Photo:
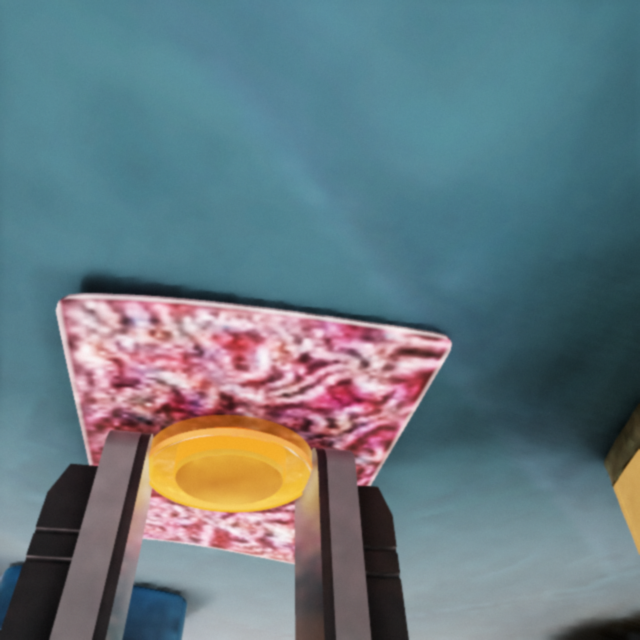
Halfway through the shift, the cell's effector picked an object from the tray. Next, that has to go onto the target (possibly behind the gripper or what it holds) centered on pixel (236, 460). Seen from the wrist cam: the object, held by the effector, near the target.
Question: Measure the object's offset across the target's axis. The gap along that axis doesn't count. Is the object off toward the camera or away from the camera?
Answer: toward the camera

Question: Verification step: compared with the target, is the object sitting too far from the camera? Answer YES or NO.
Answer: NO

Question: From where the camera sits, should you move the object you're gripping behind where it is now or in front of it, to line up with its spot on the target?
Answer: Behind

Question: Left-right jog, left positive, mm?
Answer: -1.0 mm

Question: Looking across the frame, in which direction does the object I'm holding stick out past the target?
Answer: To the left.

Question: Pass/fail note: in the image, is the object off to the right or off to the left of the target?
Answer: Off to the left

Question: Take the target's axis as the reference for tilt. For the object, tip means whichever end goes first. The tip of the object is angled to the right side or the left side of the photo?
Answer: It is angled to the left side.

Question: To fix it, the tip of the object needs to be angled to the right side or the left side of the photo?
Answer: It needs to be angled to the right side.
